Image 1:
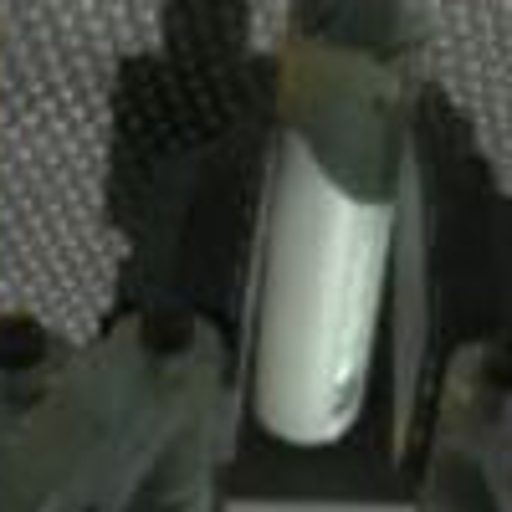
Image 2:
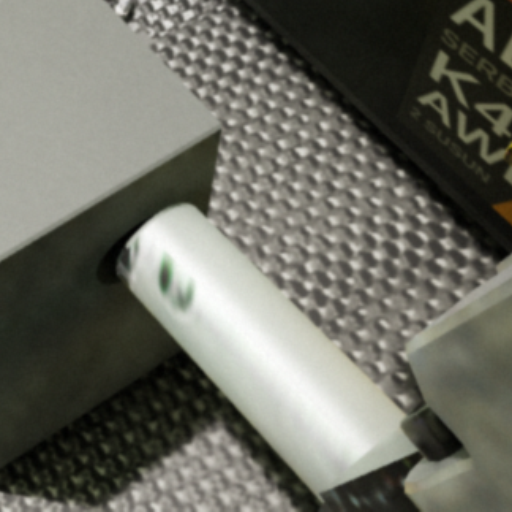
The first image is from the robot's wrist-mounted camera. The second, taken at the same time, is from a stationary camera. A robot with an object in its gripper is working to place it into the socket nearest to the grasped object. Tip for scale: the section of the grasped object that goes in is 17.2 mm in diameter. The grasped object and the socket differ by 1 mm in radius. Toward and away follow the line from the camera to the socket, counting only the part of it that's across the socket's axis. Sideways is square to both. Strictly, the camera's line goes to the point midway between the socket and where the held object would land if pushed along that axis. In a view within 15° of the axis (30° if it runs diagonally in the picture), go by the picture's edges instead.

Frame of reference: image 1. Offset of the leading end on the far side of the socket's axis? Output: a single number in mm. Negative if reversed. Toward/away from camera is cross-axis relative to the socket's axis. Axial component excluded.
-5.0
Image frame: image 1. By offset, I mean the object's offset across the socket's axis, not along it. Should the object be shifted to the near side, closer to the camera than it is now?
No
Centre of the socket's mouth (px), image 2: (142, 247)
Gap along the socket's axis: 1.6 mm
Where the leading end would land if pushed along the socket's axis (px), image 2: (147, 231)
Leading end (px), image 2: (153, 238)
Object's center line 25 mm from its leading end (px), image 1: (320, 294)
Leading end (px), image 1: (305, 405)
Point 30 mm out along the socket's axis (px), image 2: (254, 389)
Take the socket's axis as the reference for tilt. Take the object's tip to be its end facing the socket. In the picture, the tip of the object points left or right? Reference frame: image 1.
right
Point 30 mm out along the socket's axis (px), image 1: (342, 259)
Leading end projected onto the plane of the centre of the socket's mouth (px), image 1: (303, 411)
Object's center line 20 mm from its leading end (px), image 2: (237, 326)
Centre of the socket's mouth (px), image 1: (307, 389)
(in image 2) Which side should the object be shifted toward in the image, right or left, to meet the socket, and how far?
Left, 2.4 mm
